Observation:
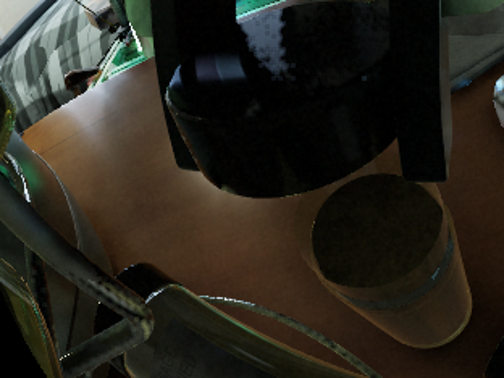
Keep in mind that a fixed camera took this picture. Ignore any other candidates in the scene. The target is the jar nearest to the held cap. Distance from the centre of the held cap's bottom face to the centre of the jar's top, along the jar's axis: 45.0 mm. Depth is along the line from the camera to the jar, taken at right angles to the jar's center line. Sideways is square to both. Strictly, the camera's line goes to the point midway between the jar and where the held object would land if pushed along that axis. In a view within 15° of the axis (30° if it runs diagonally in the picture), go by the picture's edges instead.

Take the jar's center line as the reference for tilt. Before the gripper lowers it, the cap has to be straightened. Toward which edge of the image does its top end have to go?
Left

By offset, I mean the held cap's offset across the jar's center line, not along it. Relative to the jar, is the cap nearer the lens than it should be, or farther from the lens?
Farther

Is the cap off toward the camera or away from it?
away

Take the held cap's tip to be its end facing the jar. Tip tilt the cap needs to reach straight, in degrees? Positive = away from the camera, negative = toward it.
+8°

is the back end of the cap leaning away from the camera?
yes

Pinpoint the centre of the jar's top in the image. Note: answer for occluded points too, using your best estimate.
(374, 229)

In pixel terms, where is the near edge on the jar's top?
(411, 283)

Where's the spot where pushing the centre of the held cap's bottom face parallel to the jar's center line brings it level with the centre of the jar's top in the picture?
(363, 224)
